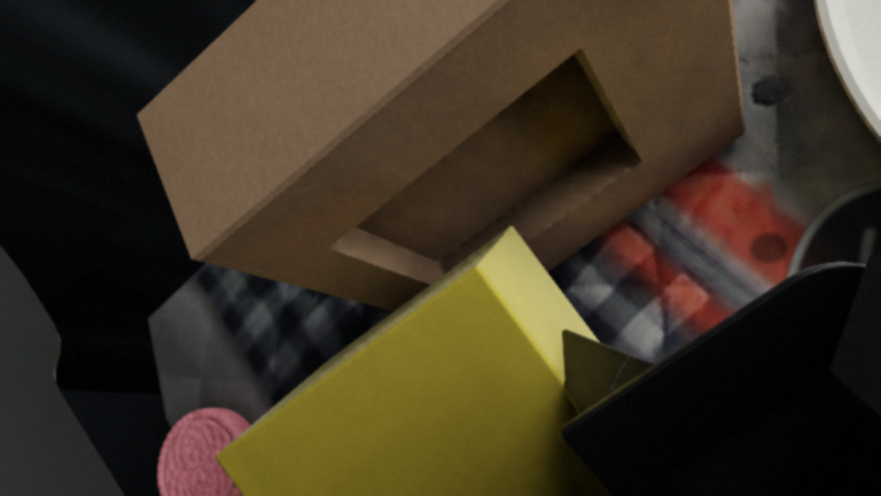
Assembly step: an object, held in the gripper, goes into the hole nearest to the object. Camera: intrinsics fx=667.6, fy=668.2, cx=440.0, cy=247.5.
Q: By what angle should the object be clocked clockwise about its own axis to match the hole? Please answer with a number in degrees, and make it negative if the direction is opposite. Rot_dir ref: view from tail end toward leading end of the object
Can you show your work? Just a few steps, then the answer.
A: Across its leading end, its midline runs from [284, 396] to [498, 239]
Matched to the hole, that would run from [284, 396] to [498, 240]
So it's rolled about 1° clockwise
So: -1
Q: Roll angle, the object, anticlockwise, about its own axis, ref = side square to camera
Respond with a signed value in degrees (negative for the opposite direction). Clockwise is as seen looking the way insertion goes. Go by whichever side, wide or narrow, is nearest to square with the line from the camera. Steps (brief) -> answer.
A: Across its leading end, its midline runs from [284, 396] to [498, 239]
Square to the camera, that would run from [269, 410] to [496, 238]
So it's rolled about 21° anticlockwise
So: 21
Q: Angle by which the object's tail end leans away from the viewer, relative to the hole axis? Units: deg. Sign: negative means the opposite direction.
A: 24
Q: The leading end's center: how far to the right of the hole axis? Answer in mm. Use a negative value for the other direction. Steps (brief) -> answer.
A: Leading end at [386, 322], hole at [505, 199]
Gap along the axis ≈ 13.2 mm
Pushed straight in, it lands at [360, 271]
Its miss has a component of 161.8 px to the left
Scale that way ≈ 4.57 px/mm
Offset = 161.8 / 4.57 = 35.4 mm
So: -35.4
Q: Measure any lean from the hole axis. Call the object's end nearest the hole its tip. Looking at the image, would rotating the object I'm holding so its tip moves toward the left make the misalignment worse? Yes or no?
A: Yes
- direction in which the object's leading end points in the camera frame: [-0.60, -0.80, 0.00]
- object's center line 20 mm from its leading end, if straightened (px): [429, 408]
